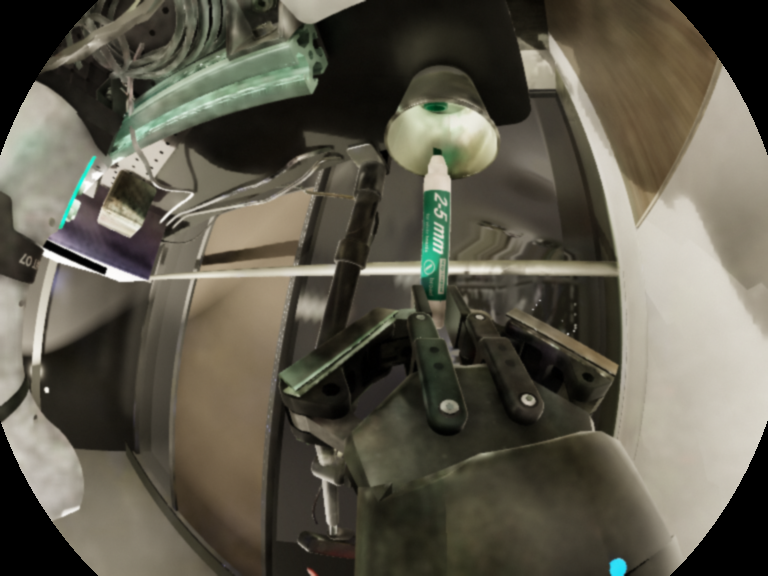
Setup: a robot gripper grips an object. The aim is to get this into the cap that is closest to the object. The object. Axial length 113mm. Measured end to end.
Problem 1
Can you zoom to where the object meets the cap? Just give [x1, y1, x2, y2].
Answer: [380, 50, 530, 200]
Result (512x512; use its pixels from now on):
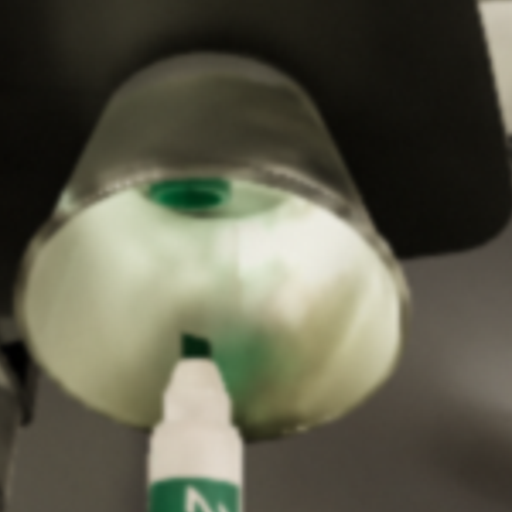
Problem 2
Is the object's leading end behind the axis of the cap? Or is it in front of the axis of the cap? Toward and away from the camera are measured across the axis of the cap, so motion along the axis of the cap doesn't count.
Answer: in front
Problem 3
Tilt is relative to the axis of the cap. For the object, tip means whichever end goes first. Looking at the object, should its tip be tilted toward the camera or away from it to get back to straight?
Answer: toward
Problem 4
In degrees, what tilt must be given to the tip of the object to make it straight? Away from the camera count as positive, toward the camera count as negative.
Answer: -12.9°
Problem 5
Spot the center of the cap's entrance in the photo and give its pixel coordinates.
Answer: [190, 198]
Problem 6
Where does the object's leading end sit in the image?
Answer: [193, 333]
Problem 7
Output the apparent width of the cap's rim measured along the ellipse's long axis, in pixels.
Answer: 63
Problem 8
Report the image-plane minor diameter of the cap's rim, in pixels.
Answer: 19
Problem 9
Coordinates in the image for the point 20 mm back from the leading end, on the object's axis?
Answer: [192, 432]
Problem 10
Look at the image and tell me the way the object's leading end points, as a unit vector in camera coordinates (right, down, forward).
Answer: [0.04, -0.99, -0.10]
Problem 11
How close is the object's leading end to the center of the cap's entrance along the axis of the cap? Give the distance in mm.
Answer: 30 mm
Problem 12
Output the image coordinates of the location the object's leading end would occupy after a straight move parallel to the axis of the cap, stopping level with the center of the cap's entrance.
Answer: [190, 187]
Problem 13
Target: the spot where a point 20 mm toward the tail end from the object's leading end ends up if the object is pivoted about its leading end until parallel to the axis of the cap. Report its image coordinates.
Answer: [193, 437]
